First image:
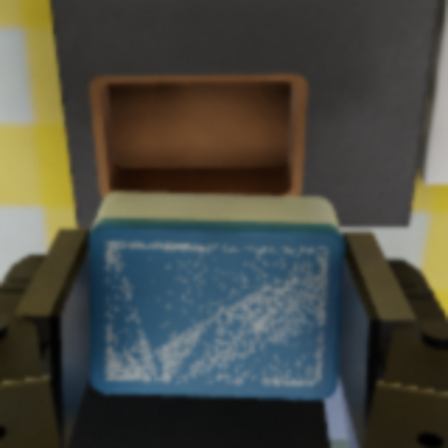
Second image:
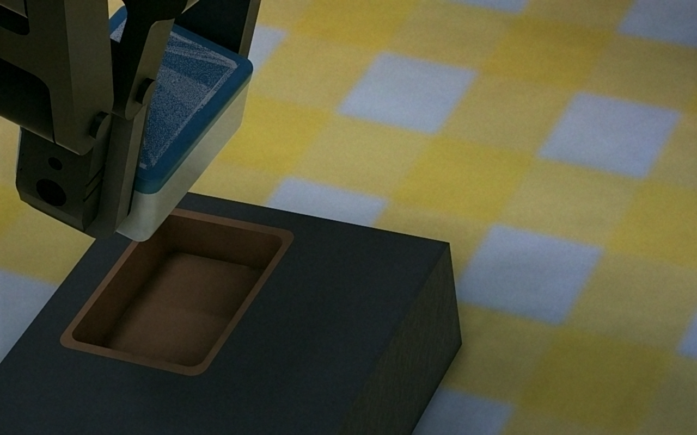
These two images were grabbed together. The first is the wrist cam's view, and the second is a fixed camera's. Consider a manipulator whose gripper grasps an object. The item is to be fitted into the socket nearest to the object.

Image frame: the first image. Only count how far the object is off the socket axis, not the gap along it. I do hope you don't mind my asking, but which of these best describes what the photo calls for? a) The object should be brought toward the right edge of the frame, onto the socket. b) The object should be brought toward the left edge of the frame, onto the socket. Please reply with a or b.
b
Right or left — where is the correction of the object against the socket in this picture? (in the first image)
Left
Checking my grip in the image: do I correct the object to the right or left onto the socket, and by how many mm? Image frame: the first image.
Left, 3.6 mm
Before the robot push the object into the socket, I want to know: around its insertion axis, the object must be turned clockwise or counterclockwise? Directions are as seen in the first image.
Counterclockwise
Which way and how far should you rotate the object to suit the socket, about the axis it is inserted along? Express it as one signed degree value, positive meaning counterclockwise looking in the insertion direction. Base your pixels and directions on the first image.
+2°
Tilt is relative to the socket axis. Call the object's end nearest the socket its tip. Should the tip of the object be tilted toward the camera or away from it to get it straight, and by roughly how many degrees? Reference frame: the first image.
Toward the camera, 19°
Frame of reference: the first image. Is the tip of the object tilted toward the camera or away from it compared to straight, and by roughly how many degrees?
Away from the camera, 19°
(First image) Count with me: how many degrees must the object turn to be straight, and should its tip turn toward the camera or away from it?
19 degrees, toward the camera.
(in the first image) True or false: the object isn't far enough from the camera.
False
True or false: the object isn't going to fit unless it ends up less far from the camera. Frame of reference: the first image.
True
